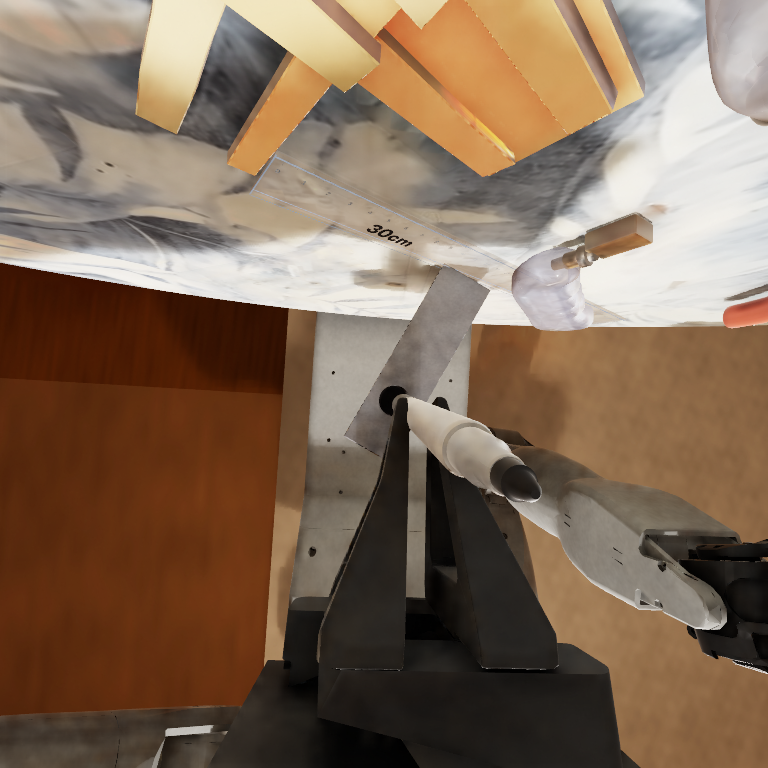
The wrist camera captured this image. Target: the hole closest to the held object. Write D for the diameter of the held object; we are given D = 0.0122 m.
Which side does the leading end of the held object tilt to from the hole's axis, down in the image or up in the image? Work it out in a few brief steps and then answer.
Leading end at (402, 405)
50 mm back along its center line: (416, 414)
If it were straight, that would be at (414, 409)
The difference has a component of 5.2 px down in the image
At about 2.5 px/mm, that's 5.2 / 2.5 = 2.1 mm
Its back end leans asin(2.1 / 50) = 2° that way, so its leading end points up in the image
=> up
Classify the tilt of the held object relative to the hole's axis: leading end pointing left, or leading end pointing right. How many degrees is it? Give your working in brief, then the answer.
Leading end at (402, 405)
50 mm back along its center line: (416, 414)
If it were straight, that would be at (414, 409)
The difference has a component of 2.4 px right
At about 2.48 px/mm, that's 2.4 / 2.48 = 1.0 mm
Its back end leans asin(1.0 / 50) = 1° that way, so its leading end points left
=> 1 degree left
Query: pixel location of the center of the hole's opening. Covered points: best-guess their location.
(394, 400)
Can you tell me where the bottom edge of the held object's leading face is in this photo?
(402, 415)
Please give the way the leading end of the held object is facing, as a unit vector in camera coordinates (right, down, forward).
[-0.06, -0.02, 1.00]
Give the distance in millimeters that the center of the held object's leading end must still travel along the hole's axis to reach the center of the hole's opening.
Can't tell exactly when looking along the axis: roughly 0 to 17 mm. A side view would settle it.
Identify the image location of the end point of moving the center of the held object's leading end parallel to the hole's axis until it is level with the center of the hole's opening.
(401, 404)
